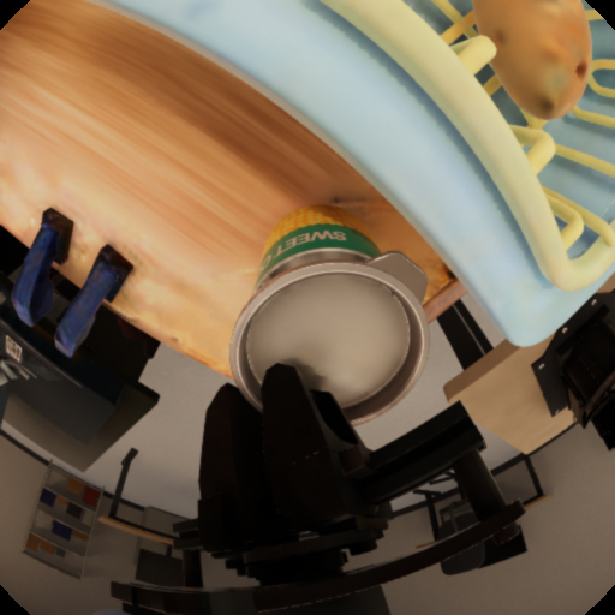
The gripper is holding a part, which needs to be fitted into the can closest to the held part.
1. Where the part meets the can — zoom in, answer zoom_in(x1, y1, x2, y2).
zoom_in(140, 140, 470, 470)
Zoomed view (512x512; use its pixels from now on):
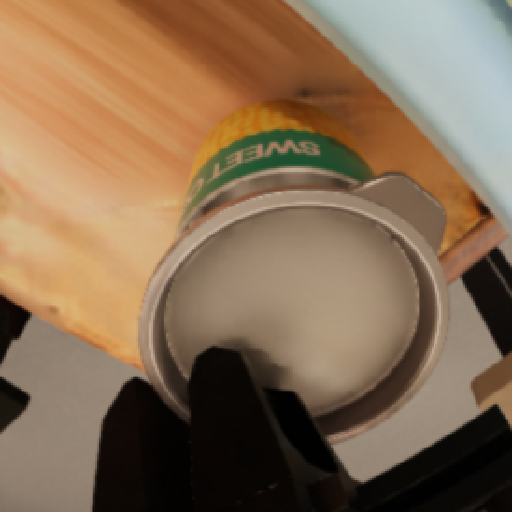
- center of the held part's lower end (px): (294, 322)
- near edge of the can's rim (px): (278, 173)
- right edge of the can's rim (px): (405, 265)
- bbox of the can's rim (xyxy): [173, 173, 404, 356]
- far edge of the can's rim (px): (299, 356)
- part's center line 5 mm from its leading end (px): (297, 336)
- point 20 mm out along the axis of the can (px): (298, 339)
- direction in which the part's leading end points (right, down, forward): [-0.06, -0.42, 0.91]
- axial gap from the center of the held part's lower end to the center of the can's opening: 18 mm
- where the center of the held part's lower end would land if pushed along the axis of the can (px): (288, 268)
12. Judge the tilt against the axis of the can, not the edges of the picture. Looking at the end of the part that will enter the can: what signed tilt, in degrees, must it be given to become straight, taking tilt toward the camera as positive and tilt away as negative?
11°
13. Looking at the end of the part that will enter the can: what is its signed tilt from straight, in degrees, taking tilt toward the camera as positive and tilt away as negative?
-11°
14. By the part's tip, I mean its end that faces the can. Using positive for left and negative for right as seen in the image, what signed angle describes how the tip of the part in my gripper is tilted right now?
4°
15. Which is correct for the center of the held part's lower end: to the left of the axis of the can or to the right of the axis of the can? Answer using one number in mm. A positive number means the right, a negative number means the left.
0
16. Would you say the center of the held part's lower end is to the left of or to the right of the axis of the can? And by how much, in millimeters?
0 mm
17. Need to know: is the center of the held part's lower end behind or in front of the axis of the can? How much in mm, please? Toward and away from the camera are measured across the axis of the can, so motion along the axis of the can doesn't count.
4 mm in front
